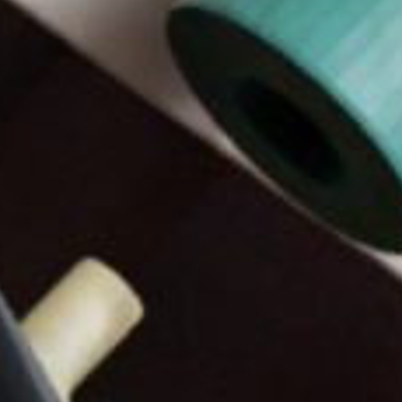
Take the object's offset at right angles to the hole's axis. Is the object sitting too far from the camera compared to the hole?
Yes
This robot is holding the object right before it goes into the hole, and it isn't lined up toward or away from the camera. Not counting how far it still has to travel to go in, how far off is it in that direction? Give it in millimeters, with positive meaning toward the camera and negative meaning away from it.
-4 mm
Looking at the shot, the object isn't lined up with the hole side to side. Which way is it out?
Left
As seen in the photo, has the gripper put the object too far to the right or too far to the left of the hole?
It has put it too far to the left.
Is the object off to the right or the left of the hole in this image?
The left
